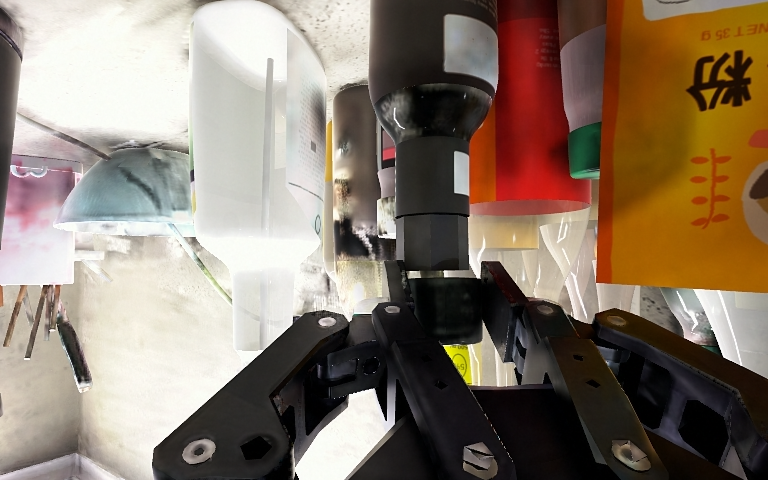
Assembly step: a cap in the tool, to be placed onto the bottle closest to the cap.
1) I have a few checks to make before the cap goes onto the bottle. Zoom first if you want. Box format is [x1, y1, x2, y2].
[340, 230, 490, 380]
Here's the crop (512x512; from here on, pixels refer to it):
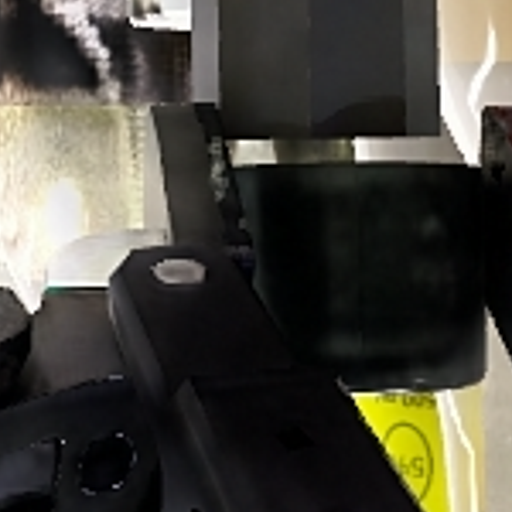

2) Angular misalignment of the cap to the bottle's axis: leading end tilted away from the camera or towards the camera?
Away

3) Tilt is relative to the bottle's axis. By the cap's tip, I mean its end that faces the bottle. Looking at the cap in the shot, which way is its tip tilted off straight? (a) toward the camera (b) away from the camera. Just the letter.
b

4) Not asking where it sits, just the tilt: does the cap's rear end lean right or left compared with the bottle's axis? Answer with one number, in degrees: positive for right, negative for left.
1

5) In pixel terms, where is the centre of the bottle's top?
(314, 138)

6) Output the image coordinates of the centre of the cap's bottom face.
(336, 167)

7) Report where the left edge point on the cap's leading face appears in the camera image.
(190, 170)

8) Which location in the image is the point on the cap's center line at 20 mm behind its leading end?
(341, 343)

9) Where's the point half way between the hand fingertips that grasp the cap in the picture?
(340, 186)

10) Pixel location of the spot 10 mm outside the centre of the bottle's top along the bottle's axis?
(316, 224)

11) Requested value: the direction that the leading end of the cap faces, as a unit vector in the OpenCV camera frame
[-0.01, -0.99, 0.13]

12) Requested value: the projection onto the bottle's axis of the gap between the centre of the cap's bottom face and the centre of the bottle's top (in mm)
3 mm

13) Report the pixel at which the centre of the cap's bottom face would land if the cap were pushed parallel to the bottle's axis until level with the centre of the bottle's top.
(336, 138)

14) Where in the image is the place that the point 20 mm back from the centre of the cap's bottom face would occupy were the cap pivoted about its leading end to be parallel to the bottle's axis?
(339, 342)
